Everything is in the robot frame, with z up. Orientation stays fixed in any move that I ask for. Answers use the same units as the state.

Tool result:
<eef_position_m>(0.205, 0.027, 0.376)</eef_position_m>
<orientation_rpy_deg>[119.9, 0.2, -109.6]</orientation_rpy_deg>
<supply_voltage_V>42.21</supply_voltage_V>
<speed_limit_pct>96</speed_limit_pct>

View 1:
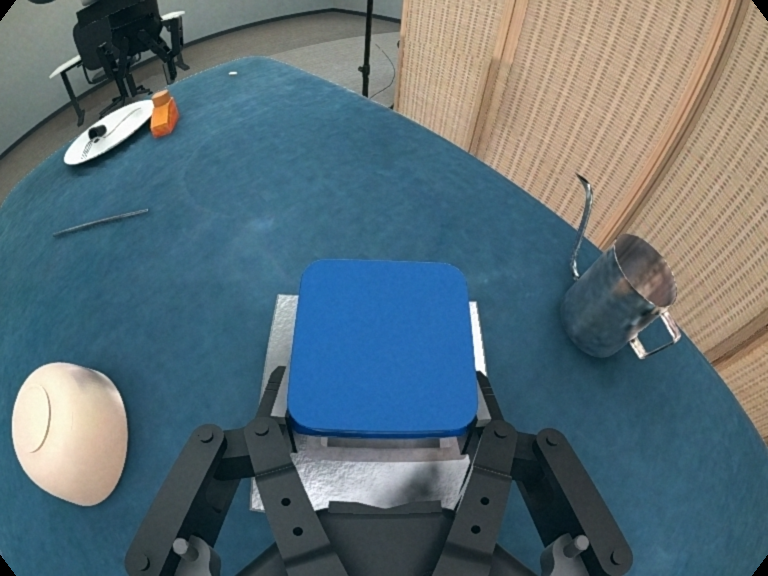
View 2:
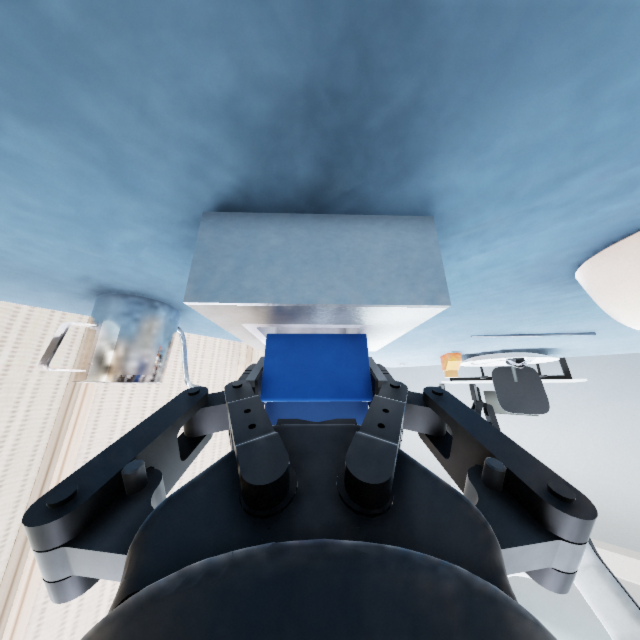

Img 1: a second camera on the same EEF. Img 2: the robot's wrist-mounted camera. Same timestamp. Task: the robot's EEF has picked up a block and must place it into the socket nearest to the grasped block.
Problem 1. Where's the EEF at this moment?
(0.205, 0.027, 0.376)
